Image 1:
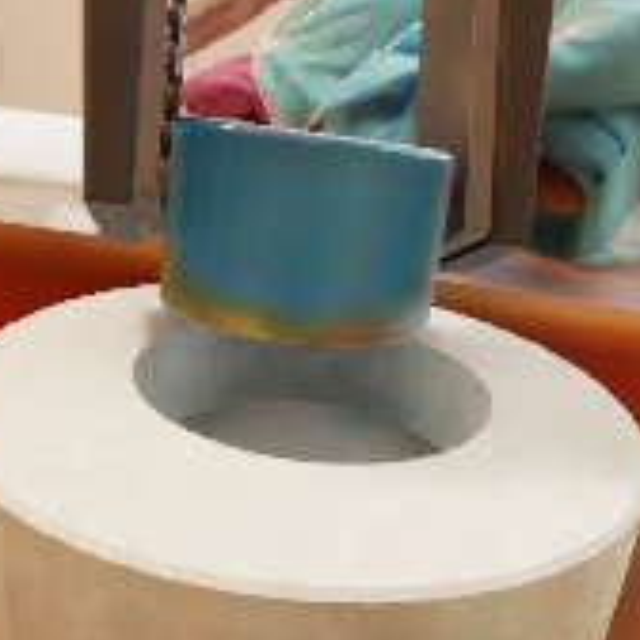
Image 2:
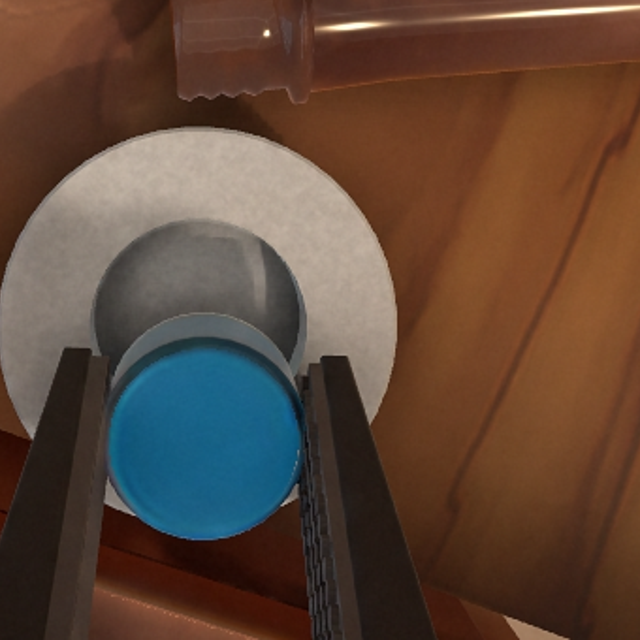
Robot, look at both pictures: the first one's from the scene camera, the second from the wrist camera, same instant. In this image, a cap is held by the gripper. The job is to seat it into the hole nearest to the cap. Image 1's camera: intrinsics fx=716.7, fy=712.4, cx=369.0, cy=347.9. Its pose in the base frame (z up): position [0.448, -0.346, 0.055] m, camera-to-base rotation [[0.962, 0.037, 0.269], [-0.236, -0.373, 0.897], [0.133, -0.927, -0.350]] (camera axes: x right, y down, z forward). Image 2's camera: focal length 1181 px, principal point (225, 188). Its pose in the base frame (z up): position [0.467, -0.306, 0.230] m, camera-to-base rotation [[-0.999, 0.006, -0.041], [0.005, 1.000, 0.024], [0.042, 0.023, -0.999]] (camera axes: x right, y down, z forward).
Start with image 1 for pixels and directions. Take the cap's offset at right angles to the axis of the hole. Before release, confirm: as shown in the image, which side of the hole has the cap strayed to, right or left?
Left
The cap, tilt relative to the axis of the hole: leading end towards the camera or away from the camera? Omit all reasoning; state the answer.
towards
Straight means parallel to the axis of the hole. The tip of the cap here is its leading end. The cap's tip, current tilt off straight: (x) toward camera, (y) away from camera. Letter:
x
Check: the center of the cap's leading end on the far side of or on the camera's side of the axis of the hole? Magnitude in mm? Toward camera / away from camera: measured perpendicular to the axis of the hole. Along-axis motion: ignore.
far side, 12.5 mm
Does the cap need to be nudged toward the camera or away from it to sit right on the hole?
Toward it
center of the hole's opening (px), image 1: (317, 373)
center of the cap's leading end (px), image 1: (296, 307)
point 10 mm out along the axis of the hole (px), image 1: (328, 285)
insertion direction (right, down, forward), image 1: [-0.13, 0.93, 0.35]
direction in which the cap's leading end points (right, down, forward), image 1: [-0.13, 0.95, 0.28]
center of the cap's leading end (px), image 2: (203, 404)
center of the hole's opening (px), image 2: (198, 327)
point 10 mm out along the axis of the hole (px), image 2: (199, 336)
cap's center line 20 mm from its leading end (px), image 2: (203, 440)
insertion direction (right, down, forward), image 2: [-0.04, -0.02, 1.00]
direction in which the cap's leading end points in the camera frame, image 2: [-0.02, -0.09, 1.00]
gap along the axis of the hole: 3.2 mm
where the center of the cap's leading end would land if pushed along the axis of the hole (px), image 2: (202, 401)
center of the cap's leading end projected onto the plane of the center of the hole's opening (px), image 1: (294, 331)
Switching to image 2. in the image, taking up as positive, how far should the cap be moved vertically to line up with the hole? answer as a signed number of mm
+12.8 mm
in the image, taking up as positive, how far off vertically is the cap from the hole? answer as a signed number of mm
-12.8 mm
